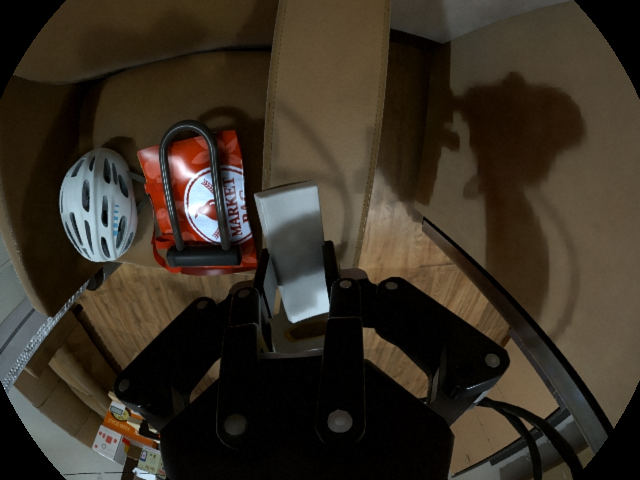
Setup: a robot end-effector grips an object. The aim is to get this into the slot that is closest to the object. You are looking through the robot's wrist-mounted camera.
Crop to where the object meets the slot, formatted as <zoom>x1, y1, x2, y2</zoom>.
<zoom>200, 130, 460, 390</zoom>
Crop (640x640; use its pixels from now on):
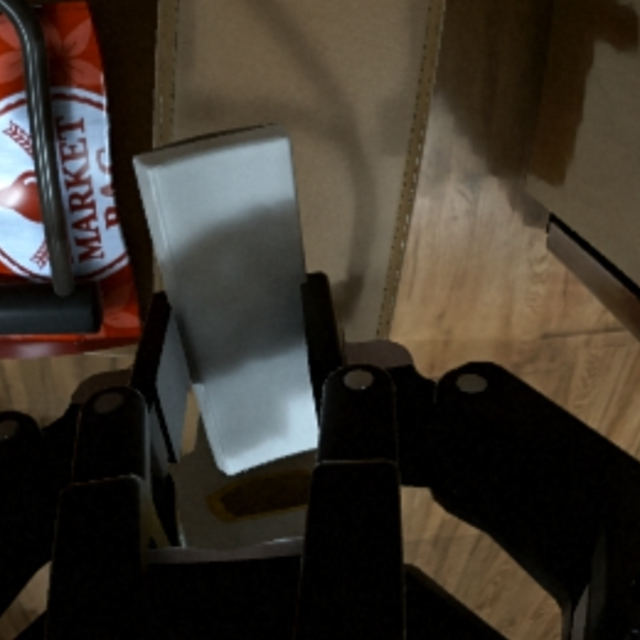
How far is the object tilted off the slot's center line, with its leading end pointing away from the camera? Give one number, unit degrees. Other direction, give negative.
7
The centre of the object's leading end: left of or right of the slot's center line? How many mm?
3 mm left
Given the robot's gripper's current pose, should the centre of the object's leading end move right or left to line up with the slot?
right
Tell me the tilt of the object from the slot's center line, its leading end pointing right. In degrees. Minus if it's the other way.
11
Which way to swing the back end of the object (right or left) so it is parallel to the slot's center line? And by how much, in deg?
11 deg right
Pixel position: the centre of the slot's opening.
(279,492)
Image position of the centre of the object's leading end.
(272,453)
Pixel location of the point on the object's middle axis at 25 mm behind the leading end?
(258,389)
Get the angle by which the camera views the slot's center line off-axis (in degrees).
43
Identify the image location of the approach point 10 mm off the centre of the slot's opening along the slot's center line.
(281,469)
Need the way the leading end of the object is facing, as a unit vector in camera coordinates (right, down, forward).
[0.11, 0.85, 0.52]
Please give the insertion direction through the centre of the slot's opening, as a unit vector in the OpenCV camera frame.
[-0.09, 0.90, 0.43]
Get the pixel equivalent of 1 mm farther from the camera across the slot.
2.4
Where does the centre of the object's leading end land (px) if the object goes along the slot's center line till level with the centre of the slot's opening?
(268,494)
